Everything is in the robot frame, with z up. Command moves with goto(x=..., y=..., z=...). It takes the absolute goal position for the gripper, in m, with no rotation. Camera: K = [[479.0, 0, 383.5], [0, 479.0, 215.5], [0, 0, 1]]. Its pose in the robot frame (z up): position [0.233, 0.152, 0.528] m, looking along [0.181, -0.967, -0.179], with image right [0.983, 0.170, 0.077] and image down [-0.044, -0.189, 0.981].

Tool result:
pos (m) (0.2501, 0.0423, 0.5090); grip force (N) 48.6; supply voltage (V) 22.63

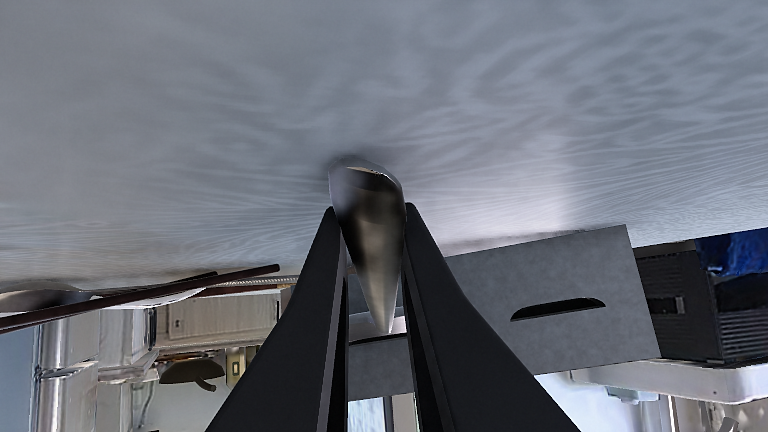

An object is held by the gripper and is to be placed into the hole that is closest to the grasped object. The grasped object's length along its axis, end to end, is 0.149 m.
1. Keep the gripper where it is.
goto(x=0.2501, y=0.0423, z=0.5090)
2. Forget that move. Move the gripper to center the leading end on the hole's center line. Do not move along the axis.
goto(x=0.2493, y=0.0420, z=0.5095)
